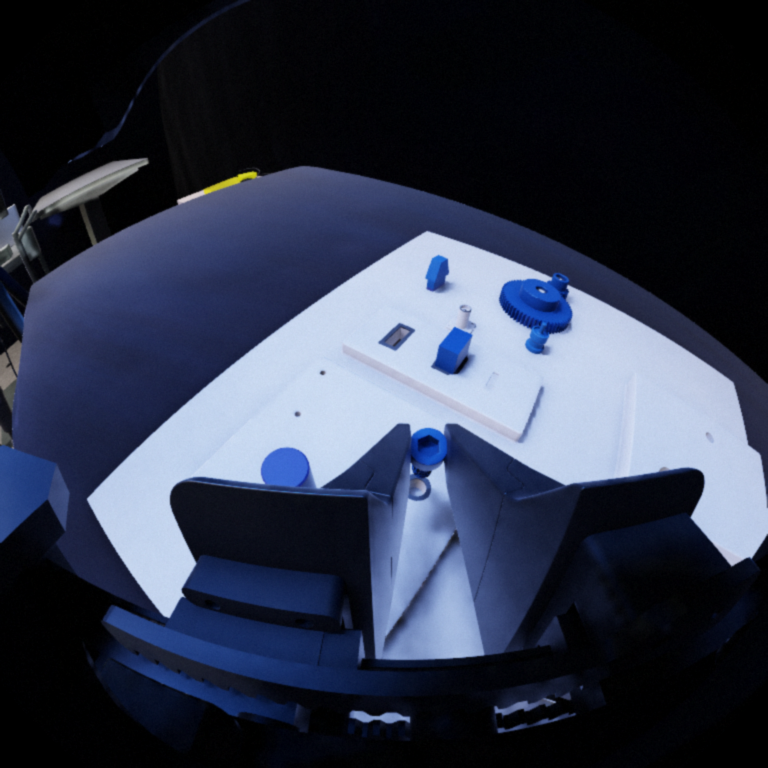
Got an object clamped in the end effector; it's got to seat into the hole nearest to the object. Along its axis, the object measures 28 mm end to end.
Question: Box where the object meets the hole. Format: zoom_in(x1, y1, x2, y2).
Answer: zoom_in(340, 400, 450, 510)
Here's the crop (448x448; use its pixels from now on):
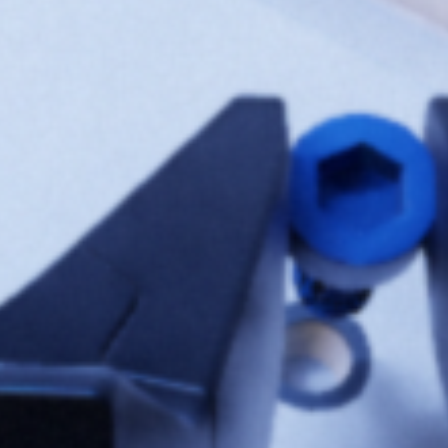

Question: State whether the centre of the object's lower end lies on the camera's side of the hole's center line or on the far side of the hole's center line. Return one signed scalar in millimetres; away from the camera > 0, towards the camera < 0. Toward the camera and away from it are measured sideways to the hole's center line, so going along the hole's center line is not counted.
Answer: 0.0

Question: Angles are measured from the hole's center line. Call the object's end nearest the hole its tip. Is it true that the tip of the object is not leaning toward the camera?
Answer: Yes

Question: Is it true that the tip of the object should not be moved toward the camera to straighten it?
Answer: No

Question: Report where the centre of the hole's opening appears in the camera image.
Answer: [311, 355]

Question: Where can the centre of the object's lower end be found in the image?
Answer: [333, 278]

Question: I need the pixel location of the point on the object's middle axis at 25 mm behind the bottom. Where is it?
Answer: [357, 200]

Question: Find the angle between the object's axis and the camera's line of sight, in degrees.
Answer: 15 degrees

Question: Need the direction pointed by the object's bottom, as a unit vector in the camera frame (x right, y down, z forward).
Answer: [0.03, 0.48, 0.88]

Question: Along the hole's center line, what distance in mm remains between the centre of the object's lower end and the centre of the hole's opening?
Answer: 18.2 mm

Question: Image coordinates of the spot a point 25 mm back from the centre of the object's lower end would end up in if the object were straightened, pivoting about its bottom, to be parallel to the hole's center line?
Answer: [376, 137]

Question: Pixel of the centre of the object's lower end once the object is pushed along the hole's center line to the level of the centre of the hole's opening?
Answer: [310, 354]
